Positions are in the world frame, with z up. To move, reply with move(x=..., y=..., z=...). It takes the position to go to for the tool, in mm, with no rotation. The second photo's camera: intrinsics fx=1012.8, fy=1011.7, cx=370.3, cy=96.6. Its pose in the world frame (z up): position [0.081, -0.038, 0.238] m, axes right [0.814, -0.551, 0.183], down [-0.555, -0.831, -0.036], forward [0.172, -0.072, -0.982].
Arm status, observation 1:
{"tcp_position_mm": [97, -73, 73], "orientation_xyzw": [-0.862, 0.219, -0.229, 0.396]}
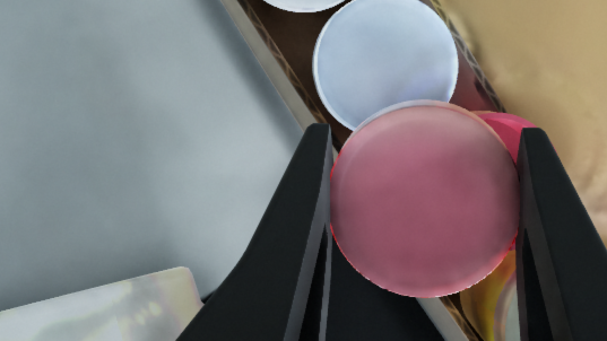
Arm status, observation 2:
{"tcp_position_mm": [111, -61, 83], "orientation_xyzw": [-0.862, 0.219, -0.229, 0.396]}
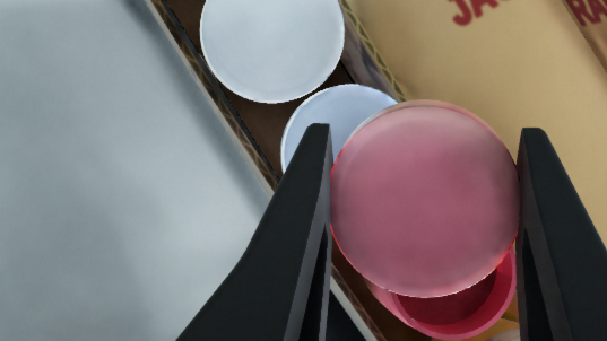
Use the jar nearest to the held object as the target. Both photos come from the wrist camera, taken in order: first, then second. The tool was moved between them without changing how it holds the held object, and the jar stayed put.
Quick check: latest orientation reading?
[-0.862, 0.219, -0.229, 0.396]
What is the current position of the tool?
[111, -61, 83]
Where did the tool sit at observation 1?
[97, -73, 73]
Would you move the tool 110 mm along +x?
move(x=221, y=-61, z=83)
